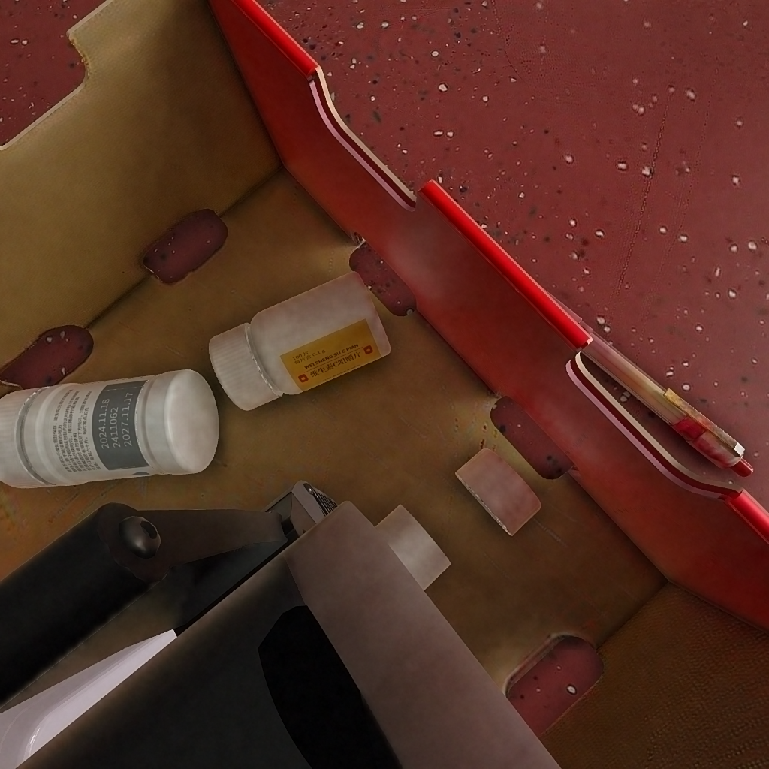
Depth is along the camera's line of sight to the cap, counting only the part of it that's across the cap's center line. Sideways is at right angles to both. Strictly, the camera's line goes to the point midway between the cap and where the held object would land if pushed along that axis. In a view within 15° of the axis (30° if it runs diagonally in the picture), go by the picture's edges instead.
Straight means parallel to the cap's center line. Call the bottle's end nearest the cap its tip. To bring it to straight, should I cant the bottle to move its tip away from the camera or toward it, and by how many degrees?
Tip toward the camera, 9°
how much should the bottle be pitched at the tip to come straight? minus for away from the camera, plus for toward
+9°
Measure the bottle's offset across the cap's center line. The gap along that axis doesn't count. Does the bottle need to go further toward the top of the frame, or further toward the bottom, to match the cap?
Further toward the bottom
